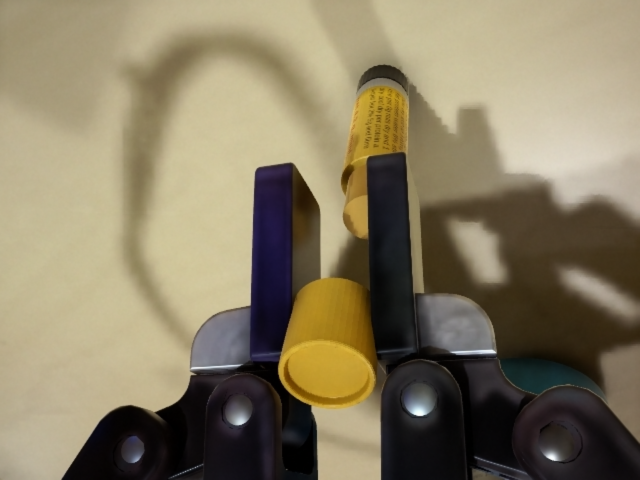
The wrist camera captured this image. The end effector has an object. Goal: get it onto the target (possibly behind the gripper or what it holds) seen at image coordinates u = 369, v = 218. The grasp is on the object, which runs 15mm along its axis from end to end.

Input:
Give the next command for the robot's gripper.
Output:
Shift the object 4 mm right and 2 mm to the far side. Then slide it straight on.
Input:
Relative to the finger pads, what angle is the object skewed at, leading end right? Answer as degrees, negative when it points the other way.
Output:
0
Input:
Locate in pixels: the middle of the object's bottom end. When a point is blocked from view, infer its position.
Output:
(337, 310)
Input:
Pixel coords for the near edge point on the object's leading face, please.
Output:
(340, 276)
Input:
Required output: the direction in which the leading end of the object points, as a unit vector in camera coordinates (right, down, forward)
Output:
[0.13, -0.59, 0.80]
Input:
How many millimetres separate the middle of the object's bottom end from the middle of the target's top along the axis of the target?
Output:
31 mm
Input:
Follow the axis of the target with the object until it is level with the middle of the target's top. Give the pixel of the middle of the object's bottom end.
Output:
(351, 209)
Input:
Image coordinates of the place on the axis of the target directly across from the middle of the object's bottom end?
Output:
(359, 320)
